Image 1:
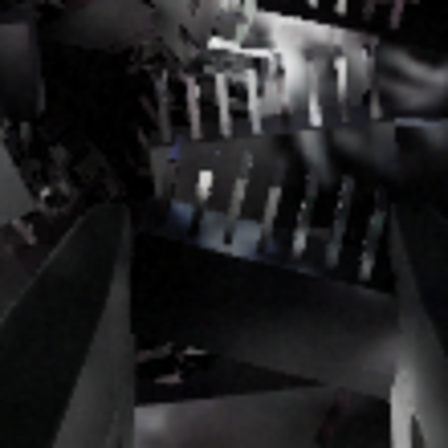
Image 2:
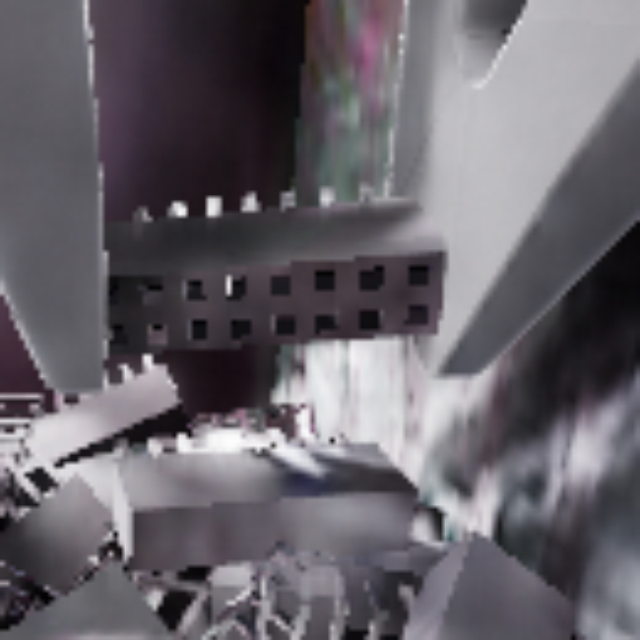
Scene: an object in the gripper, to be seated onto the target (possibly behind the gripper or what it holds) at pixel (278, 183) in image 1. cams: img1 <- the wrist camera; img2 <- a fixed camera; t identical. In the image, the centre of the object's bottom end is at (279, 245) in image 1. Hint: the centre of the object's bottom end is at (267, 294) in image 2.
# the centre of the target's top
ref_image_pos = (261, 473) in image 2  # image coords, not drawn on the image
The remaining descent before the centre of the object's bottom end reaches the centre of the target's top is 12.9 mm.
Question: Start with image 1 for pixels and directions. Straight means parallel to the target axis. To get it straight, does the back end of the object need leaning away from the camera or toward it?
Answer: Toward the camera

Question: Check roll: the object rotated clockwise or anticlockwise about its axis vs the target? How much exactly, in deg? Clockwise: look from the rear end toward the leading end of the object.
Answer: Clockwise, 18°

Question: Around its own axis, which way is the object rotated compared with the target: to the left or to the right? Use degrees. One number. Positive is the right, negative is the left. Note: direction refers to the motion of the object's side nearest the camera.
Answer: 18

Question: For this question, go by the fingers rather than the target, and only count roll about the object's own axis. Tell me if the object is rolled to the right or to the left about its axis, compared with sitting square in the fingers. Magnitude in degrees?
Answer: Right, 12°

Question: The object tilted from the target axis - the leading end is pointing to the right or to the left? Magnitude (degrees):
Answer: Right, 10°

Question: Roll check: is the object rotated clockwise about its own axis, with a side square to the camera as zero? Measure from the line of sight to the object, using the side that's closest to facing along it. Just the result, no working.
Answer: Yes
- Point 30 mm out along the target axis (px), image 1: (298, 358)
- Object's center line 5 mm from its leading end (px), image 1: (271, 283)
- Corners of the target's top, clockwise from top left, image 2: (112, 457), (375, 440), (420, 489), (129, 511)
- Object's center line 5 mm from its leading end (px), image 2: (263, 218)
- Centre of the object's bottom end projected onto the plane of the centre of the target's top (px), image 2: (254, 472)
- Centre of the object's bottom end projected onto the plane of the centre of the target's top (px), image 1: (272, 182)

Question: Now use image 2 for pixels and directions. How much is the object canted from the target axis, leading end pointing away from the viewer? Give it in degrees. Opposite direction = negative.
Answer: 10

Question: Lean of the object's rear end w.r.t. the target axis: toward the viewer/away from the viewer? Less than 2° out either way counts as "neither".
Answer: Toward
